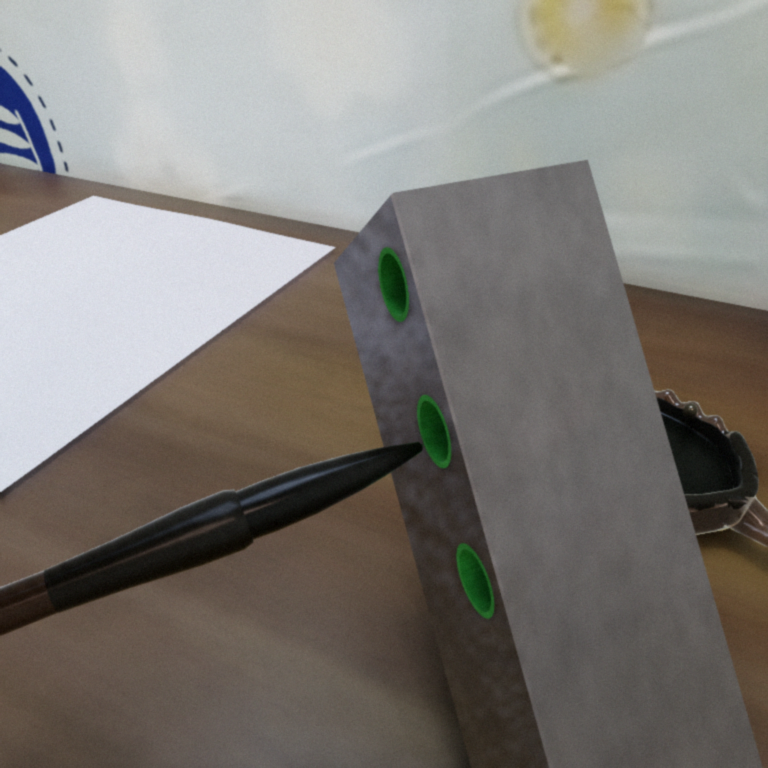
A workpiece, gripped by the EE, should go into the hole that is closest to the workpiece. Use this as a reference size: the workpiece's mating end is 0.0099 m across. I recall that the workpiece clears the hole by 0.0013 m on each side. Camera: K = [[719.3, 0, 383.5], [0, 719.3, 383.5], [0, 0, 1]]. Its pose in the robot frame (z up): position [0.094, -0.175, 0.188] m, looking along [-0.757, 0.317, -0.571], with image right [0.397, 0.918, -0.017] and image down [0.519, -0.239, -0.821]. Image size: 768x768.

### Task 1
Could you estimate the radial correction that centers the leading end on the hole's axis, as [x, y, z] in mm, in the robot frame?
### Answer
[1.8, 0.0, 4.4]
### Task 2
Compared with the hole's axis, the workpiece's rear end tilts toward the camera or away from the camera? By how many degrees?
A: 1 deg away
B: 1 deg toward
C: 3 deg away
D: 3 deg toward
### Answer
C
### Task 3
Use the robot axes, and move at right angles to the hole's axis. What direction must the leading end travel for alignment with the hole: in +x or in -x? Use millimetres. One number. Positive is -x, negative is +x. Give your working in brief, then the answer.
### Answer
Move down in the image ≈ -2.1 mm, along [0.68, 0.00, -0.74]
Move away from the camera ≈ -4.3 mm, along [-0.74, 0.00, -0.68]
x: -2.1 × 0.68 + -4.3 × -0.74 = 1.8 mm
=> -1.8
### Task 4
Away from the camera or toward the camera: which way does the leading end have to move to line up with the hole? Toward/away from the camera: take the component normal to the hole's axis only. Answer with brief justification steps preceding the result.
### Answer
Leading end at (422, 445), hole at (433, 431)
Gap along the axis ≈ 1.4 mm
Pushed straight in, it lands at (429, 443)
Its miss has a component of 7.6 px away from the camera
Scale that way ≈ 1.78 px/mm
Offset = 7.6 / 1.78 = 4.3 mm
=> toward
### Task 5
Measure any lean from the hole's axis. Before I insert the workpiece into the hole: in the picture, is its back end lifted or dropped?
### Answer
Dropped
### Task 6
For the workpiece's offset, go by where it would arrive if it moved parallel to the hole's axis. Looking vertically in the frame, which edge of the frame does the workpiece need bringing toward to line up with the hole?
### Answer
The top edge
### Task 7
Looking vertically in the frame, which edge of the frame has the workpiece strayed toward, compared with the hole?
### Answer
The bottom edge
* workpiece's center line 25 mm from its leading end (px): (308, 490)
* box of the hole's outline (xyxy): [419, 400, 448, 462]
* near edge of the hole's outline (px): (445, 428)
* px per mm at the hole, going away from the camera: 1.8
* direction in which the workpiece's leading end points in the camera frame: [0.90, -0.33, 0.28]
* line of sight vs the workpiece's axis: 73 deg
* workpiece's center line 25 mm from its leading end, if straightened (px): (305, 480)
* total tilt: 6 deg
